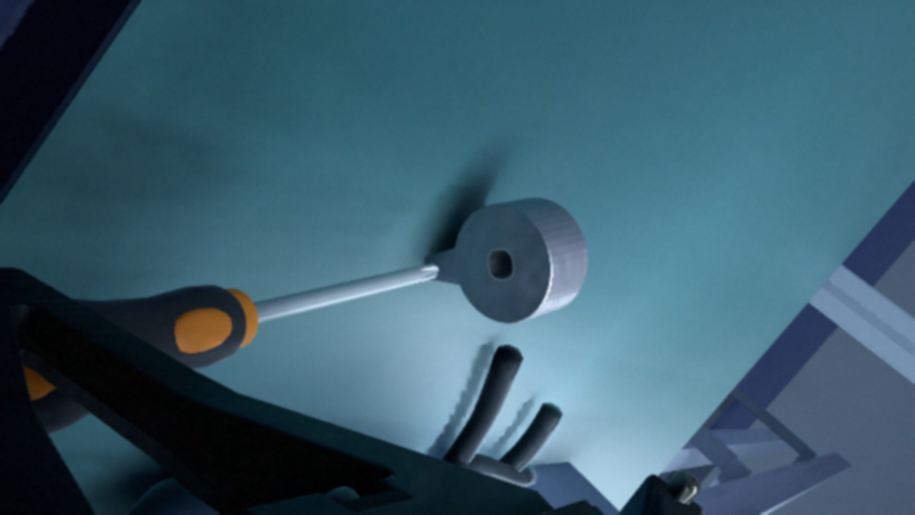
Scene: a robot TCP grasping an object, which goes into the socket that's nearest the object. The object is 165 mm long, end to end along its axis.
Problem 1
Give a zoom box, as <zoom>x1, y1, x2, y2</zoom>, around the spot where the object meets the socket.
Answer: <zoom>340, 140, 580, 380</zoom>
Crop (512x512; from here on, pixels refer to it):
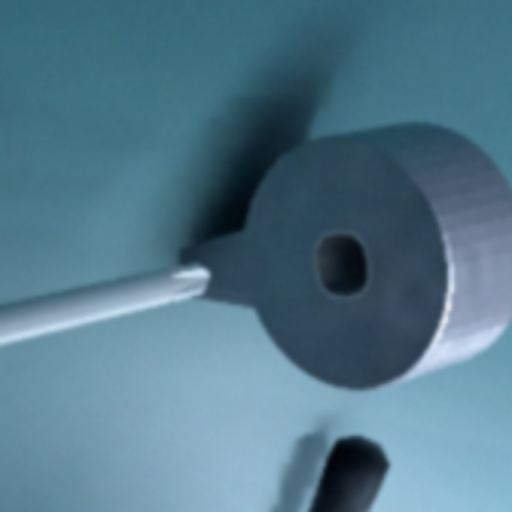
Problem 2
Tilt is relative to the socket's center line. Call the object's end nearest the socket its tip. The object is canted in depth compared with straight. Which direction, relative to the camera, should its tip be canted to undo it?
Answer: Toward the camera
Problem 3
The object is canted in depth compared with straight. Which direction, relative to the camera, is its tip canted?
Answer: Away from the camera
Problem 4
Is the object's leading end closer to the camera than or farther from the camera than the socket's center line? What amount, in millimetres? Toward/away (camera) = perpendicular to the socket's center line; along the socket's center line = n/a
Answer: Farther, 6.3 mm
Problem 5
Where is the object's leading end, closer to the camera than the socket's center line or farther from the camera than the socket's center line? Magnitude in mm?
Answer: Farther, 6.3 mm
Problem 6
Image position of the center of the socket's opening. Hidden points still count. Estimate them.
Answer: (342, 264)
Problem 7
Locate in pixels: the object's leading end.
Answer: (205, 275)
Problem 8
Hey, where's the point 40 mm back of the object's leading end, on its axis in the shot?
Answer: (24, 318)
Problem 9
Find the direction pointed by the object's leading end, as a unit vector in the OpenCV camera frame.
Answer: [0.47, -0.10, 0.88]
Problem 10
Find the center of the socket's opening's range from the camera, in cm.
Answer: 26.9 cm
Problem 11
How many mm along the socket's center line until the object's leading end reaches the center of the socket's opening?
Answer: 19.2 mm
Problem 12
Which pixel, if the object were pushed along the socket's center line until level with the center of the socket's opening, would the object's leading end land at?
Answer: (299, 253)
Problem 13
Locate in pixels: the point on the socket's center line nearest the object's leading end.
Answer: (249, 288)
